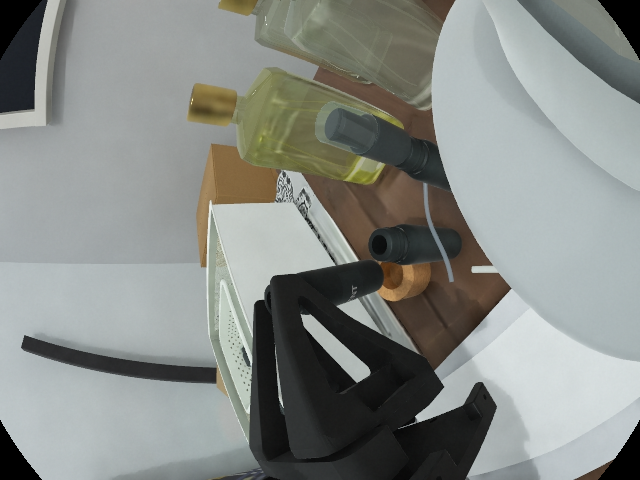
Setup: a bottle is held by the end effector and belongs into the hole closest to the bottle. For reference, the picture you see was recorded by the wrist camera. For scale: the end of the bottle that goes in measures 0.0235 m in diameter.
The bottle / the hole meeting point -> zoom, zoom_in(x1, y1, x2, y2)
zoom_in(260, 200, 450, 390)
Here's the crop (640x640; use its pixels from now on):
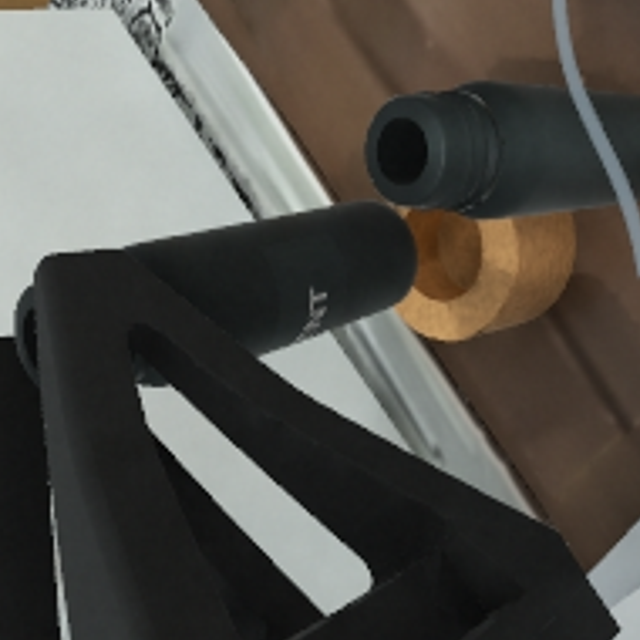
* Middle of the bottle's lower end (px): (375, 253)
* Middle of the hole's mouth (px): (439, 247)
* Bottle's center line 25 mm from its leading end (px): (297, 276)
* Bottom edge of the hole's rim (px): (445, 301)
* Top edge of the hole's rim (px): (432, 193)
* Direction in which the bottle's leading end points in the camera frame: [0.74, -0.06, 0.67]
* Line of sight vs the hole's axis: 40°
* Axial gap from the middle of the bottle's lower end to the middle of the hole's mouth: 23.4 mm
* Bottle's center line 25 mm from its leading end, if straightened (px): (284, 264)
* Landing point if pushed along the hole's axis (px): (445, 244)

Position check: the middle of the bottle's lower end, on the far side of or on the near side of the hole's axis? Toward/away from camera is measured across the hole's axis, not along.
Near side

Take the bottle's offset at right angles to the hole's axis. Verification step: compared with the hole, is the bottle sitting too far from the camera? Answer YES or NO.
NO

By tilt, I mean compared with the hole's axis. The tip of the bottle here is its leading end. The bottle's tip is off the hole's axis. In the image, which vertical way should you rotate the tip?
Down

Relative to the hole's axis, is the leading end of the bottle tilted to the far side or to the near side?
Far side

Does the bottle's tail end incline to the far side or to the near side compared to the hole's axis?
Near side
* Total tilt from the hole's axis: 9°
